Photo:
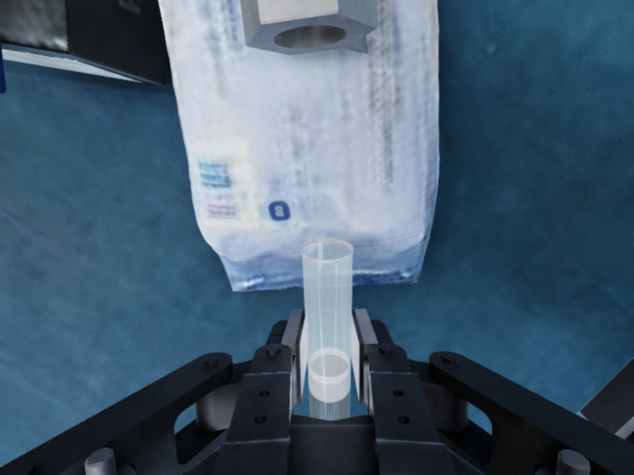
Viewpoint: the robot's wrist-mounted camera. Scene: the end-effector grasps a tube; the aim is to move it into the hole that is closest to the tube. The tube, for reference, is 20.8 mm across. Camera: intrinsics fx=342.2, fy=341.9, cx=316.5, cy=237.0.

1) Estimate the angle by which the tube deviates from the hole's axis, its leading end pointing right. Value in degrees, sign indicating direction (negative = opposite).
3

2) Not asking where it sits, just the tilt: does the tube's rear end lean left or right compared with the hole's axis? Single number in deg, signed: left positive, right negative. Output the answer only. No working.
3
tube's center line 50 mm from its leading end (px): (328, 348)
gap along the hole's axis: 71.5 mm
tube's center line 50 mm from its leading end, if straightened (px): (336, 358)
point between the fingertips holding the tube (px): (329, 336)
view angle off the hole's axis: 75°
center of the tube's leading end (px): (327, 248)

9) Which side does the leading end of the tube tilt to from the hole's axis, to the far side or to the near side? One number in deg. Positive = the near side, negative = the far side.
8
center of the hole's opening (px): (309, 37)
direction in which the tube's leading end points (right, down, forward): [-0.03, -0.92, -0.40]

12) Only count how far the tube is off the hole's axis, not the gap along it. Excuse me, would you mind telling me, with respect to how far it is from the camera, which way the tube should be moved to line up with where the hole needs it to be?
Nearer the camera

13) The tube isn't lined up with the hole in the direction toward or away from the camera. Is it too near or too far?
Too far
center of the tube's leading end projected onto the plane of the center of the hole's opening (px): (310, 45)
